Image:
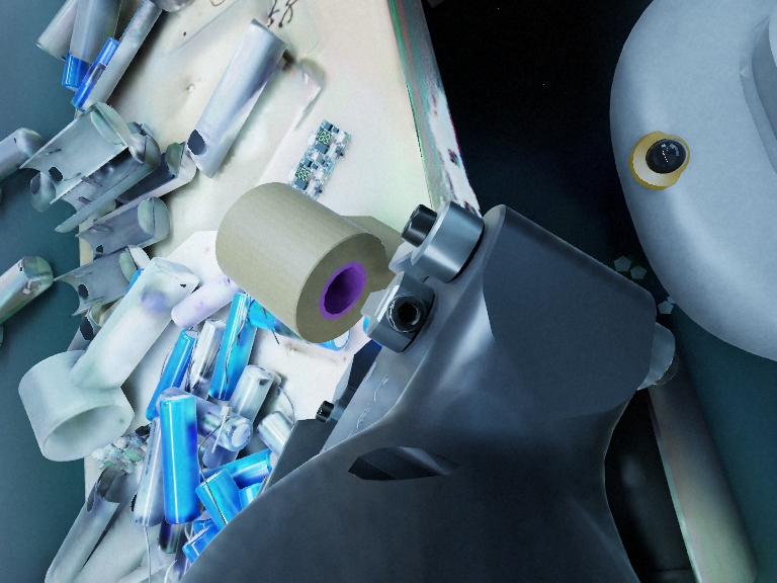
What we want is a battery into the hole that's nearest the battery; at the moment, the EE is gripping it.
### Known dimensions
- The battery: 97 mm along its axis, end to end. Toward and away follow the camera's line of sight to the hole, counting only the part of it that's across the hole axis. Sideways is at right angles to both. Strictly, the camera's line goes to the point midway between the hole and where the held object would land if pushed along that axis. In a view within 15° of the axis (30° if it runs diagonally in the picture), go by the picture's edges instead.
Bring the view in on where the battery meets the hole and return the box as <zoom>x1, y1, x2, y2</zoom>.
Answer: <zoom>300, 230, 410, 340</zoom>
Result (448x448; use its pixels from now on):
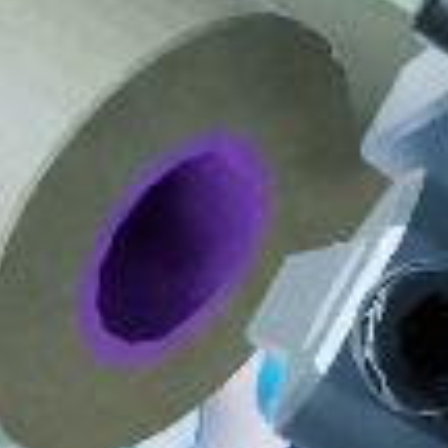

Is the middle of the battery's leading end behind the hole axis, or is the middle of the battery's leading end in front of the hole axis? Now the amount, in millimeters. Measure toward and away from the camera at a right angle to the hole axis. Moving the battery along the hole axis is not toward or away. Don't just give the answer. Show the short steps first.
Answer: Leading end at (316, 338), hole at (180, 248)
Gap along the axis ≈ 16.2 mm
Pushed straight in, it lands at (195, 254)
Its miss has a component of 15.5 px away from the viewer
Scale that way ≈ 5.63 px/mm
Offset = 15.5 / 5.63 = 2.8 mm
So: behind, 2.8 mm

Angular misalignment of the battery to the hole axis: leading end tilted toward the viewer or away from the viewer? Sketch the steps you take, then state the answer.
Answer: If it were straight, the battery would be seen about 62° from end-on
It's seen about 66° from end-on
Its tail end leans 66 - 62 = 4° away from the viewer, so its leading end points toward the viewer
So: toward

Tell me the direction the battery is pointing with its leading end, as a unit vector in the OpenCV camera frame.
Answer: [-0.74, -0.53, 0.42]

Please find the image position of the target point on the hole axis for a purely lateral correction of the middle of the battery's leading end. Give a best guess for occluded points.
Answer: (303, 333)
